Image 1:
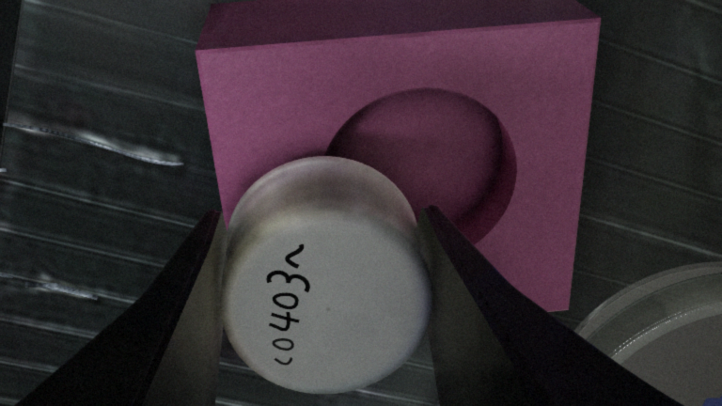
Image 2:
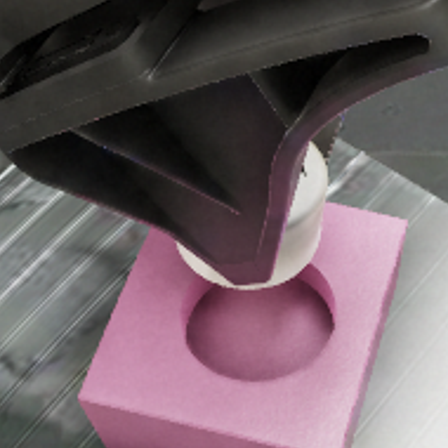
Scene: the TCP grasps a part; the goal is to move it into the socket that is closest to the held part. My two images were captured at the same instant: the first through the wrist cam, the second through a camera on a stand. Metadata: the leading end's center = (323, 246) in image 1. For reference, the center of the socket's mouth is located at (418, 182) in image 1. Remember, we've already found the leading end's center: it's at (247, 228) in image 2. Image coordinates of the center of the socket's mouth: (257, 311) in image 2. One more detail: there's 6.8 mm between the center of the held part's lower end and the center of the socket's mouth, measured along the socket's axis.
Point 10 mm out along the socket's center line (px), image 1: (426, 205)
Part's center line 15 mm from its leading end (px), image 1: (326, 280)
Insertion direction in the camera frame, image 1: [-0.09, -0.49, 0.87]
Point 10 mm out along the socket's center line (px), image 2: (255, 292)
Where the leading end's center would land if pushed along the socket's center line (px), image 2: (248, 242)
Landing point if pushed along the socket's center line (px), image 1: (321, 229)

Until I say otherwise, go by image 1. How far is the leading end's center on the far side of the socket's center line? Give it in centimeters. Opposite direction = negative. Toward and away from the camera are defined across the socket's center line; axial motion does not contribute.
0.7

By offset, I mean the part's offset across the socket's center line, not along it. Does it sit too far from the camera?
Yes.

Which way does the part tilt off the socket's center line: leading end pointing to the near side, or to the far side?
Far side
